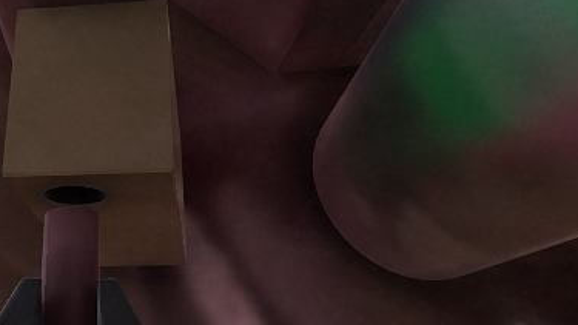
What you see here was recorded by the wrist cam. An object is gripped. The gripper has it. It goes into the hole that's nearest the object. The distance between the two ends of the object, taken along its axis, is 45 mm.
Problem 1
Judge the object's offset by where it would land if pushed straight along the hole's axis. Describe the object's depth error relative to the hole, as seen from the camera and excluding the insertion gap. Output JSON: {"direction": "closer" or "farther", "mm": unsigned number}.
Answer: {"direction": "closer", "mm": 1.6}
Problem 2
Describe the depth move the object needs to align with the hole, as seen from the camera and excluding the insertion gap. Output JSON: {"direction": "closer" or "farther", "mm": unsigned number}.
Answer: {"direction": "farther", "mm": 1.6}
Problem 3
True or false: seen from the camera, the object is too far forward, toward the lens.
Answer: True
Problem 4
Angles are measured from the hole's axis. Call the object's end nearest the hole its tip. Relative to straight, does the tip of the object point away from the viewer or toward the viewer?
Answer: away
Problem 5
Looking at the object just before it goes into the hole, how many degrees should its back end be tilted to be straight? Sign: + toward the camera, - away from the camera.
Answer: -6°
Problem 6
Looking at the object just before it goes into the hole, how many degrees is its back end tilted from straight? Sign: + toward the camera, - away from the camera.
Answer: +6°
